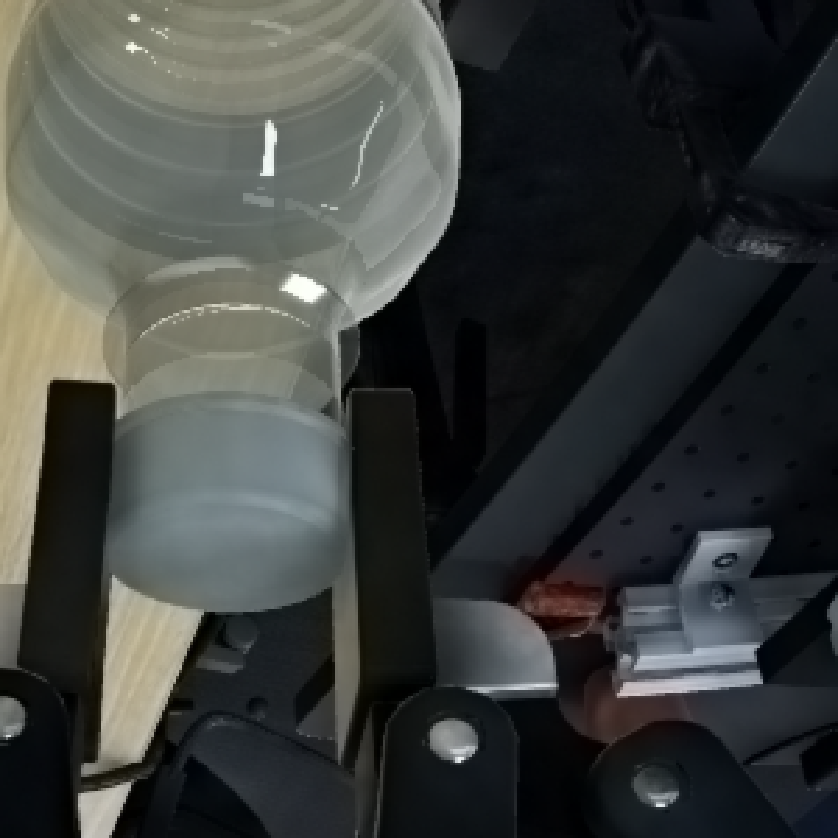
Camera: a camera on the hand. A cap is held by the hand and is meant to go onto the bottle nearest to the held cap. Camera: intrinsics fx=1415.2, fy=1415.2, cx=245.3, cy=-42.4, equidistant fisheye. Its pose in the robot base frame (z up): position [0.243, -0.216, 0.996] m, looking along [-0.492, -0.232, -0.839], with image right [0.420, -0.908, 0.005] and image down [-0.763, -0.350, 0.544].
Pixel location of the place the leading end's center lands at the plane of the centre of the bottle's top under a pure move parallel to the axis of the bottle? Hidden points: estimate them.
(228, 373)

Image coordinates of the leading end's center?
(227, 465)

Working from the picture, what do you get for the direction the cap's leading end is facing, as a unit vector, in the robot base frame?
[0.08, 0.02, -1.00]

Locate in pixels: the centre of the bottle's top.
(231, 375)

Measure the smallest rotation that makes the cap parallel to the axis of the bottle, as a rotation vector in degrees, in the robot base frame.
[-1, 4, 0]

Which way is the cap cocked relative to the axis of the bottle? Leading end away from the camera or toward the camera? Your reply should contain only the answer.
toward

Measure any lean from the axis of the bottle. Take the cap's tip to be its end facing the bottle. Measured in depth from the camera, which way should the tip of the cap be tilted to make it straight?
Away from the camera

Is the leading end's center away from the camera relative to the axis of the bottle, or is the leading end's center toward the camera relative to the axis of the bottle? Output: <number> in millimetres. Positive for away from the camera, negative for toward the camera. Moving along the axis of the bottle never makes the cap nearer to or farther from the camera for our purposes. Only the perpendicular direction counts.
-0.3

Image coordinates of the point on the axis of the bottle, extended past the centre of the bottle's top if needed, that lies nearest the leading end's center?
(231, 466)

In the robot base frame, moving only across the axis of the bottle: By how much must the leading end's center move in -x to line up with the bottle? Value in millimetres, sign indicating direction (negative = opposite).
0.1

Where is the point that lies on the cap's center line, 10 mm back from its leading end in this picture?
(225, 543)

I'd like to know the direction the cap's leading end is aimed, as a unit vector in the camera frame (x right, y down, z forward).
[0.01, -0.61, 0.79]
